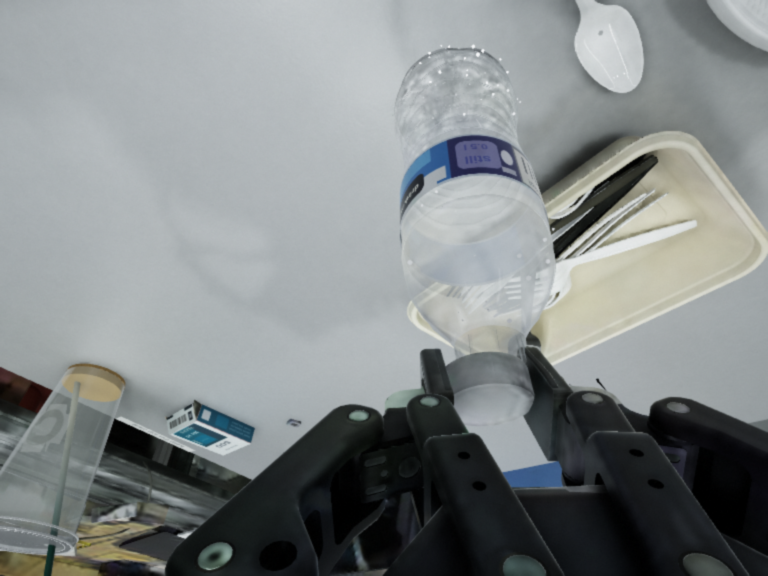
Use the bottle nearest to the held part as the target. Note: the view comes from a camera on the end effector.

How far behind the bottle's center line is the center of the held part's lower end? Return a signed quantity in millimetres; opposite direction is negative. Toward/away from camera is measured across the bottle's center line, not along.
0.2

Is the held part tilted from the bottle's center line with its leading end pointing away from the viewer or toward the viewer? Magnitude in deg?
toward, 1.2 deg

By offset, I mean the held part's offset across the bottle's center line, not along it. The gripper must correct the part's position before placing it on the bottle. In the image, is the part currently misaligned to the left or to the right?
To the left

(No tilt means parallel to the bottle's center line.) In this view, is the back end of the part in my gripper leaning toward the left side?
No
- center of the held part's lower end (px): (482, 374)
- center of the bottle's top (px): (492, 368)
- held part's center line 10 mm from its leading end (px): (487, 401)
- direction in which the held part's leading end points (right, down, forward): [-0.02, -0.75, 0.66]
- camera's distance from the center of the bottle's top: 16.5 cm
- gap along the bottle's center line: 1.7 mm
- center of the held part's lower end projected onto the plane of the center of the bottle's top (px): (482, 370)
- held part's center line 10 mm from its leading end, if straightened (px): (486, 401)
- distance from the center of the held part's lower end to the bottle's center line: 3.6 mm
